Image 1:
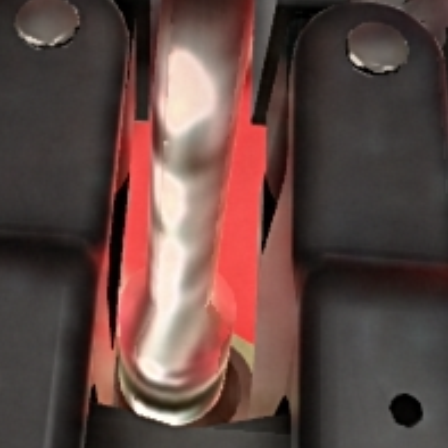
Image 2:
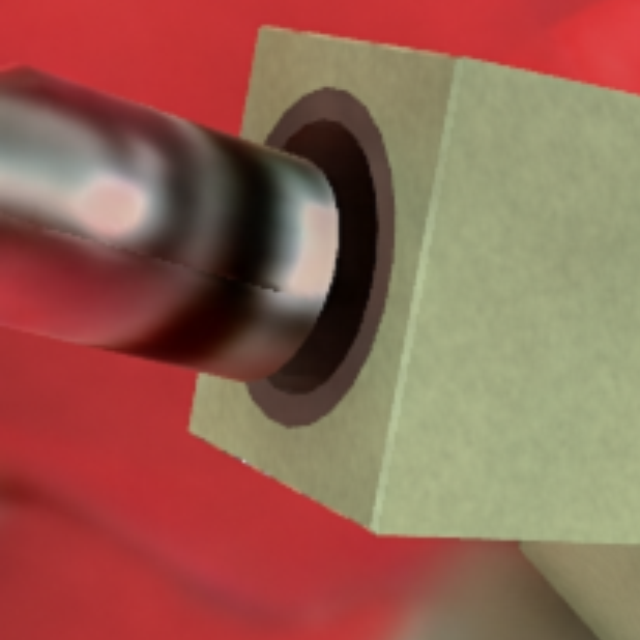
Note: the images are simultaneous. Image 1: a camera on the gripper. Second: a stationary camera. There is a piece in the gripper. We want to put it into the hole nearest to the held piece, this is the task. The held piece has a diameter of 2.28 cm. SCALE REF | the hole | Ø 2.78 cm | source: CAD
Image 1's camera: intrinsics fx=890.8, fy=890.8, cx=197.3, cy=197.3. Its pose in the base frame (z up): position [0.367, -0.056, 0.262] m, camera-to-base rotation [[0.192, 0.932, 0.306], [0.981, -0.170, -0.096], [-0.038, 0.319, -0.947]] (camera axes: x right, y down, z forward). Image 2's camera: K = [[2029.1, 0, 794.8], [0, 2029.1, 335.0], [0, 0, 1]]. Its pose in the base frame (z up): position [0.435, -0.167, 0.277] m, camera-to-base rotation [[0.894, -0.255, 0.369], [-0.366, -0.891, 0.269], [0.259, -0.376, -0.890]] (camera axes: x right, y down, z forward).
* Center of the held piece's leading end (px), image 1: (171, 376)
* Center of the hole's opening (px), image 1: (179, 389)
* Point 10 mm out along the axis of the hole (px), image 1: (178, 362)
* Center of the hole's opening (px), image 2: (307, 257)
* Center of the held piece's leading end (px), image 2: (267, 268)
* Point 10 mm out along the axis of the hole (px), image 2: (213, 244)
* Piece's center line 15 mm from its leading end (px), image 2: (131, 229)
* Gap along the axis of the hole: 4 mm
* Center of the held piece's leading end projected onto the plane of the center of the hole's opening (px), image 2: (306, 273)
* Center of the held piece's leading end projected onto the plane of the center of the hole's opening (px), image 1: (172, 387)

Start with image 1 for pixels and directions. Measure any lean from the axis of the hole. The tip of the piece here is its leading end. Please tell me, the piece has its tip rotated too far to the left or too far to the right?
Too far to the left.

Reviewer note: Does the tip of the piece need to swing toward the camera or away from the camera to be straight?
The tip needs to swing 8° toward the camera.

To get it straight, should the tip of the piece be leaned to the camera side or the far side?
Lean it 8° to the camera side.
